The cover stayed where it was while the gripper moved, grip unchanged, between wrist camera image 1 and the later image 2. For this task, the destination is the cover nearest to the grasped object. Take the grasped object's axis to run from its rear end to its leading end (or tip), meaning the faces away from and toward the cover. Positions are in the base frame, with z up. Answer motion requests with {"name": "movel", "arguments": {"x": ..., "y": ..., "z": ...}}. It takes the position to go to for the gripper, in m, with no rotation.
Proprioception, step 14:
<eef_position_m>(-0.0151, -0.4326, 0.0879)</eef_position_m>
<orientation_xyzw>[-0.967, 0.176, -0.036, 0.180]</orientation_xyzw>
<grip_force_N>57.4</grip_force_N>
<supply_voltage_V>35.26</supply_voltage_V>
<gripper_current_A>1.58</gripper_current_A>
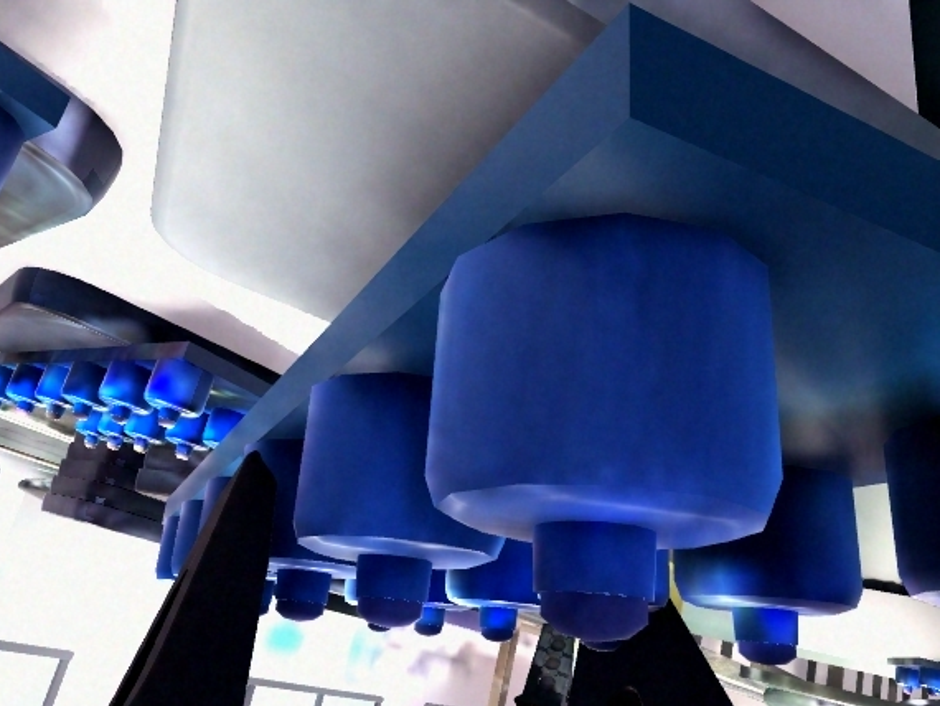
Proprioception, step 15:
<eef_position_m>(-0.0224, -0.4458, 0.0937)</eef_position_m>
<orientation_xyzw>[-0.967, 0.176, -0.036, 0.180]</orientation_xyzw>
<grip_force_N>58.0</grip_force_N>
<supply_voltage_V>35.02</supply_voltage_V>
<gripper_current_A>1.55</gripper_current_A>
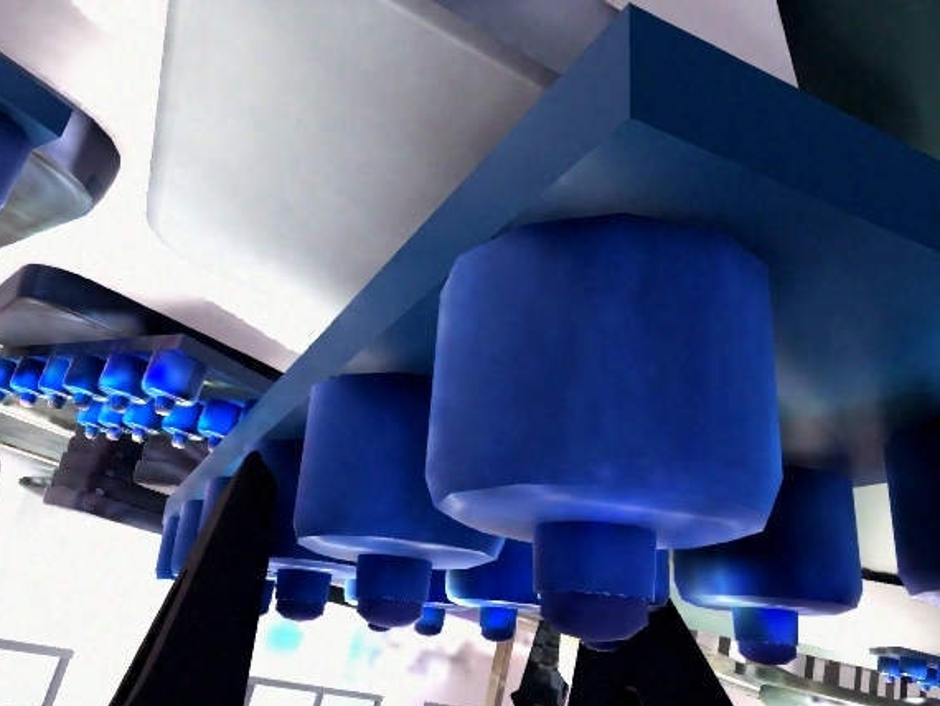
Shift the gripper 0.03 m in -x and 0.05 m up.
{"name": "movel", "arguments": {"x": -0.0524, "y": -0.4458, "z": 0.1437}}
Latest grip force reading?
58.0 N
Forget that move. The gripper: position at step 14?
(-0.0151, -0.4326, 0.0879)
